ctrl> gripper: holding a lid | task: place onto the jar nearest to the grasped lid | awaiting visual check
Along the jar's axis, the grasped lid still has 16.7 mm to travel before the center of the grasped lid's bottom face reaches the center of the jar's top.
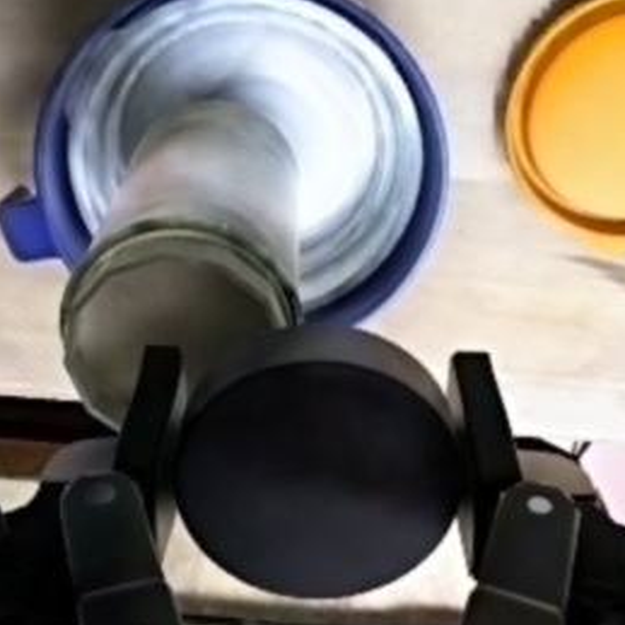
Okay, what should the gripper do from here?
Shift the lid 0.0279 m to the left and 0.0059 m toward the viewer. Then slide it straight on.

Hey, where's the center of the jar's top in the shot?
x=176, y=356

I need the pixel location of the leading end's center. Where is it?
x=317, y=444

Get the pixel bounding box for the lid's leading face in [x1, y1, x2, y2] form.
[180, 322, 455, 554]

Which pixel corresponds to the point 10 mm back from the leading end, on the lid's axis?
x=317, y=478

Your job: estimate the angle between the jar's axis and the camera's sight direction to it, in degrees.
31

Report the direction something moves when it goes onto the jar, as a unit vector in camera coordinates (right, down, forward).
[0.00, -0.37, 0.93]

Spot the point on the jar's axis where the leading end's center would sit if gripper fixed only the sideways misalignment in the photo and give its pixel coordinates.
x=165, y=404

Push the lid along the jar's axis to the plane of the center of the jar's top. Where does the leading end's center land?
x=315, y=394

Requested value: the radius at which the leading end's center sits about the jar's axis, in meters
0.0285
